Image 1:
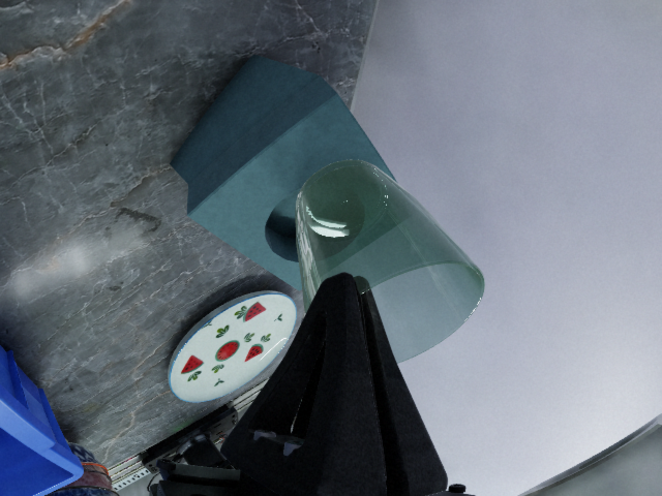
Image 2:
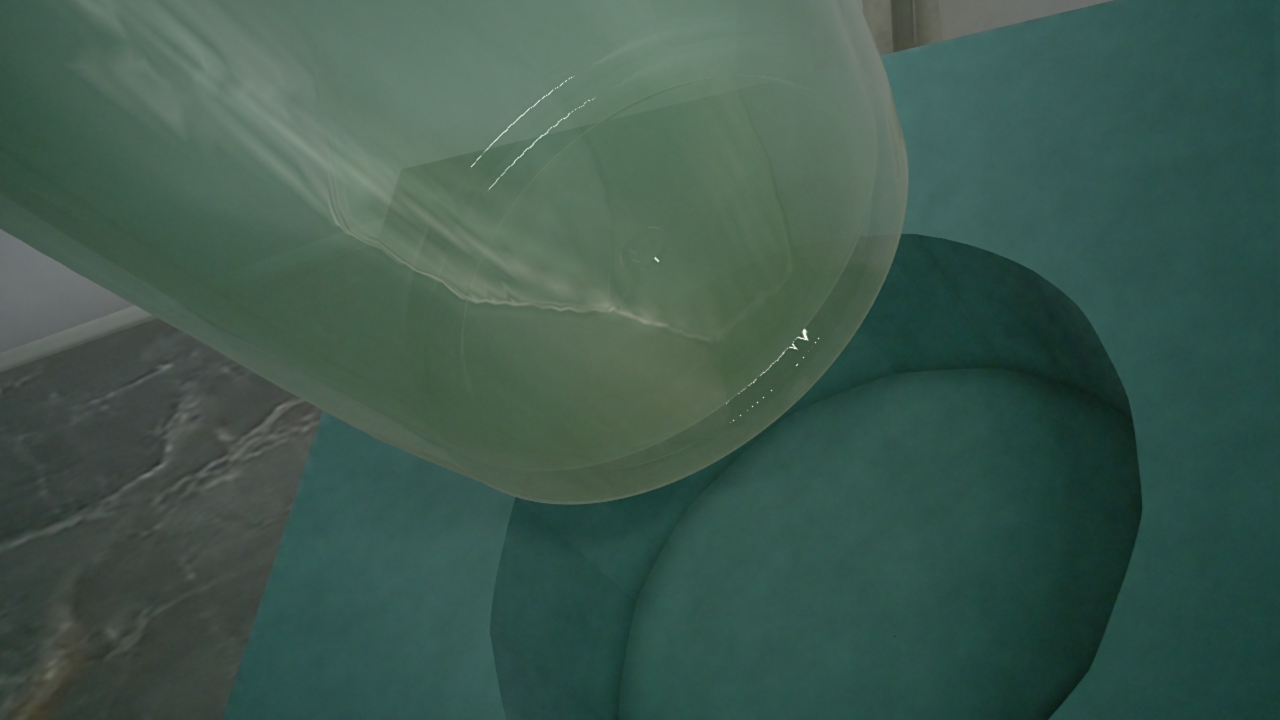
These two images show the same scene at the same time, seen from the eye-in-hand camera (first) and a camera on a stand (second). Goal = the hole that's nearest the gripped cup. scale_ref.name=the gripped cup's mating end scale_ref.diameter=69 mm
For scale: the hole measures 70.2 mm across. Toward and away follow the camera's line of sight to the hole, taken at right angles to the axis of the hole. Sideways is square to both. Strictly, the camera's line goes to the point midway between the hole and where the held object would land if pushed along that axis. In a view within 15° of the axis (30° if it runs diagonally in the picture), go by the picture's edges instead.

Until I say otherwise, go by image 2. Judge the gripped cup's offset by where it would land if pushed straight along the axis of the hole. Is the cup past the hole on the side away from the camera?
Yes
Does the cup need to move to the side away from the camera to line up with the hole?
No
